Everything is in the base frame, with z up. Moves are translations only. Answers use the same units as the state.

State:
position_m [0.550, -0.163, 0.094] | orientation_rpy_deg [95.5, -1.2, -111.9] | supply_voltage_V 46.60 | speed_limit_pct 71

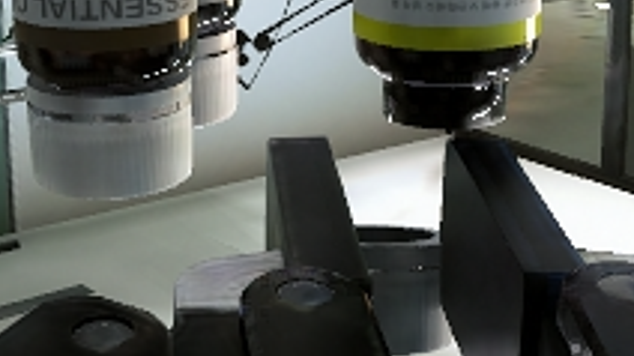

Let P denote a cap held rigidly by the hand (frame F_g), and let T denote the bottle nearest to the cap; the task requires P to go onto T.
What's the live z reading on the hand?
0.094
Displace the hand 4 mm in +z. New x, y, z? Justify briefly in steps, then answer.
Now at [0.550, -0.163, 0.094]
Move by [0.000, 0.000, 0.004]
x: 0.550 + 0.000 = 0.550
y: -0.163 + 0.000 = -0.163
z: 0.094 + 0.004 = 0.098
So: [0.550, -0.163, 0.098]
